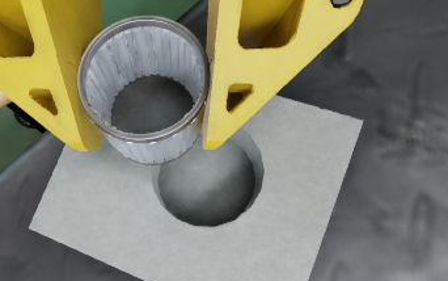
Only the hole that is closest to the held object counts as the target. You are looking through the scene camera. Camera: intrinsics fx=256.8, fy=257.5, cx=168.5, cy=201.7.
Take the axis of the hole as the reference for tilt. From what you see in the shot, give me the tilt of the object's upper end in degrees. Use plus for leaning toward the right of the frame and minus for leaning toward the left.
4°

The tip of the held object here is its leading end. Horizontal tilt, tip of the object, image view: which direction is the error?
Left

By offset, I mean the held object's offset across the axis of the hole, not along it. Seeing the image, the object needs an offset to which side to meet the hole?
The right

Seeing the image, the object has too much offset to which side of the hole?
The left

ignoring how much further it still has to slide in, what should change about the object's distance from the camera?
make it closer
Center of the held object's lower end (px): (153, 118)
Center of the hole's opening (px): (205, 170)
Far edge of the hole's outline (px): (192, 119)
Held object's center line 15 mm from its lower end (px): (147, 92)
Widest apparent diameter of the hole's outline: 113 px
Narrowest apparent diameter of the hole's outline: 108 px
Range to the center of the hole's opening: 8.5 cm

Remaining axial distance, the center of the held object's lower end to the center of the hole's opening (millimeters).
Can't tell exactly when looking along the axis: roughly 2 to 13 mm. A side view would help.
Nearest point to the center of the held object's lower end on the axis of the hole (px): (206, 166)
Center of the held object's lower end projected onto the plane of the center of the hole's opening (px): (156, 124)
